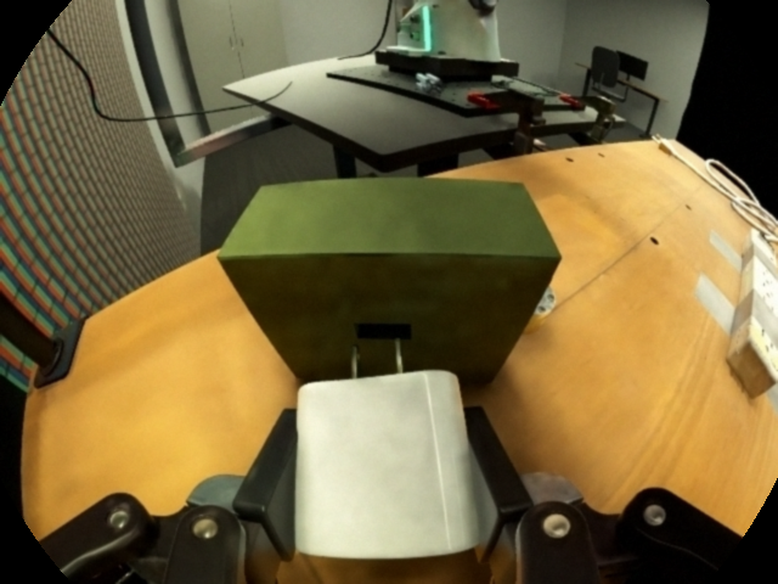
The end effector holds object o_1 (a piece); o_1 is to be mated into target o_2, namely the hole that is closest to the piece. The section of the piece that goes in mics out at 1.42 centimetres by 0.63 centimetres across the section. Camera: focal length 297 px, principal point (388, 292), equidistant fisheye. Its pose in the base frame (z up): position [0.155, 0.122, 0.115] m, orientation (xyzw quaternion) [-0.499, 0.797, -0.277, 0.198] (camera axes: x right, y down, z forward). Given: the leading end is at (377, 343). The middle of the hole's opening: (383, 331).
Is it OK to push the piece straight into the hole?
No. Tilt the piece's tail end 7° to the left, pivoting on its leading end. Turn it 6° clockwise, as seen from its tail end. Move the piece 2 mm to the right and 5 mm toward the viewer. Then slide it straight in.
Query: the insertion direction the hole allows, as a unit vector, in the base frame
[0.88, -0.47, 0.00]
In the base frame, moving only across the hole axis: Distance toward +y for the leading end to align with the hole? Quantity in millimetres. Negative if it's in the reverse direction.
-2
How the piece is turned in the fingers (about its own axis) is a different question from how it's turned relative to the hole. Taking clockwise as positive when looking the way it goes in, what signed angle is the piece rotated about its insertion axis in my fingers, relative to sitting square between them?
-8°
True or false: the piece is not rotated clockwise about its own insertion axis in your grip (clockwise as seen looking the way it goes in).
True
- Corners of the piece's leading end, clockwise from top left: (351, 341), (399, 335), (401, 345), (356, 351)
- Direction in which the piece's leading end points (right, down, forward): [-0.06, -0.78, 0.62]
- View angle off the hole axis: 58°
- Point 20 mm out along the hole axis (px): (378, 397)
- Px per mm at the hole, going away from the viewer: 1.8
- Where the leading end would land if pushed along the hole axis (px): (377, 339)
